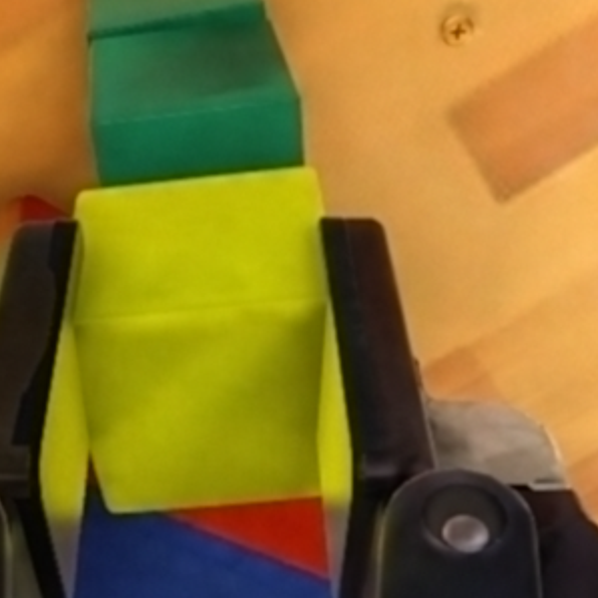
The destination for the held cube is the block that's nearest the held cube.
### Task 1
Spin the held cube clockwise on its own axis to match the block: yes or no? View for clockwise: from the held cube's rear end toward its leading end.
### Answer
Yes
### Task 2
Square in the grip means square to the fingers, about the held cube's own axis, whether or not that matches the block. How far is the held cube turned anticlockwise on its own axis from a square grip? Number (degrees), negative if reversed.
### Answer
+6.5
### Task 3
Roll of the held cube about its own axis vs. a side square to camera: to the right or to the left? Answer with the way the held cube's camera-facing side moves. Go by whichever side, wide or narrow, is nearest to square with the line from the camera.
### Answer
Left
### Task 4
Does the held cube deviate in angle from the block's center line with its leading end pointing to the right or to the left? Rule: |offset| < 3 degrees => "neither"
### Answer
Right
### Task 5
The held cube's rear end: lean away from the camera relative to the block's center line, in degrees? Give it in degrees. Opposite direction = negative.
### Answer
+0.1
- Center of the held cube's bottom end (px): (211, 272)
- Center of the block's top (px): (205, 201)
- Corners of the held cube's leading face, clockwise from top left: (76, 188), (317, 162), (332, 347), (119, 368)
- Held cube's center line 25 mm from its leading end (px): (211, 408)
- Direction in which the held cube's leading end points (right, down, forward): [0.00, -0.55, 0.84]
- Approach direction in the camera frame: [-0.09, -0.53, 0.84]
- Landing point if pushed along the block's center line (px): (199, 198)
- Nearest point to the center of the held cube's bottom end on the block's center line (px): (217, 275)
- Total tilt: 5.3 degrees
